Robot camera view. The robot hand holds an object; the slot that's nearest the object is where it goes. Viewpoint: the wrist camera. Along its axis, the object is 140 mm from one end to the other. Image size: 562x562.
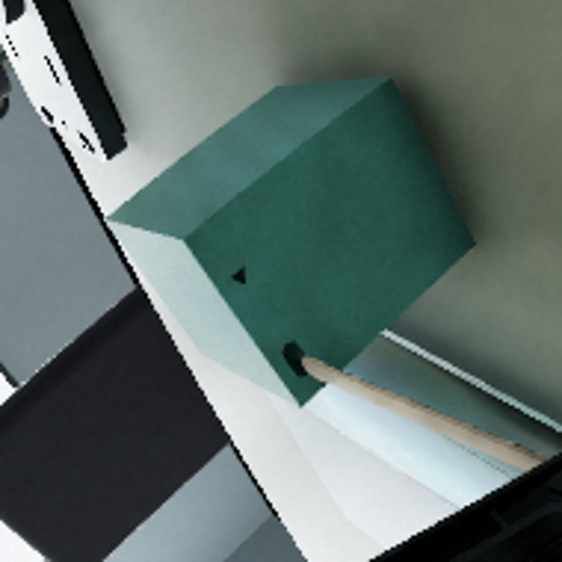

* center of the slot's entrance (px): x=296, y=359
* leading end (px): x=304, y=364
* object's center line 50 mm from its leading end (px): x=504, y=449
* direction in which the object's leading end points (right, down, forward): [-0.71, -0.28, 0.65]
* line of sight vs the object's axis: 41 degrees
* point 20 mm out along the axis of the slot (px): x=353, y=384
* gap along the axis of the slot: 3.1 mm
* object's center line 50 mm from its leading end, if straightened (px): x=478, y=441
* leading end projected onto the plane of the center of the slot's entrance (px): x=297, y=360
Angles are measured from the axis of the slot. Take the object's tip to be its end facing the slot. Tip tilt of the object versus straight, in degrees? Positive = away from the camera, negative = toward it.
-7°
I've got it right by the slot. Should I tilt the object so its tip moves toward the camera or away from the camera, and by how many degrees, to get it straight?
Tip away from the camera, 7°
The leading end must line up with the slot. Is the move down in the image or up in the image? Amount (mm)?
up, 0.2 mm
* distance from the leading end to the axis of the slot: 0.2 mm
